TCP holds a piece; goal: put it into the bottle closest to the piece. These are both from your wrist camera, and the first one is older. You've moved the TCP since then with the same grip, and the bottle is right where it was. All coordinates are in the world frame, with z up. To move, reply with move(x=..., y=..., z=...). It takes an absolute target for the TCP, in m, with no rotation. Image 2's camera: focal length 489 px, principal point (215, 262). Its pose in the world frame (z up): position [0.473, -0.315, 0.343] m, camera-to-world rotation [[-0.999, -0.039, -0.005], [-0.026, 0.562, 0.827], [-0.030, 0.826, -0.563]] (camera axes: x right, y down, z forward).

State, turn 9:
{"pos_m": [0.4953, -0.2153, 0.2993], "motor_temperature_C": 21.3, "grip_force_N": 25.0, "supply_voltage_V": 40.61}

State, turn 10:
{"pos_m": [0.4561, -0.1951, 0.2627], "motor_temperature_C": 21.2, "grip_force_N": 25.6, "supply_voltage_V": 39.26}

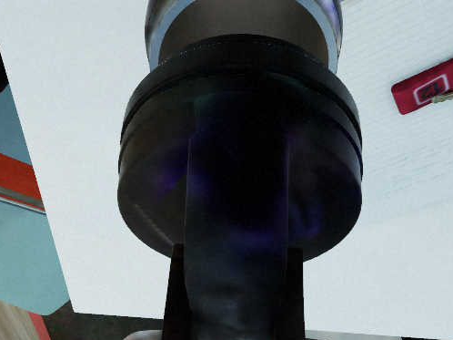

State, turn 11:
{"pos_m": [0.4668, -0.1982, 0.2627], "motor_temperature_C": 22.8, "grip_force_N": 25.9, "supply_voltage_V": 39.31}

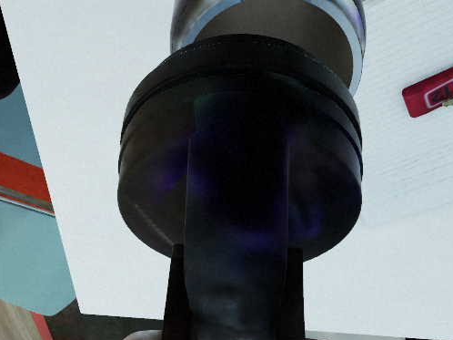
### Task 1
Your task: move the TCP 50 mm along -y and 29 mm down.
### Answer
move(x=0.4668, y=-0.2482, z=0.2337)

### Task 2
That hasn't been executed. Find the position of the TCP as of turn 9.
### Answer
[0.4953, -0.2153, 0.2993]

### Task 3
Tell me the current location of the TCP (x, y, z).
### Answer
[0.4668, -0.1982, 0.2627]
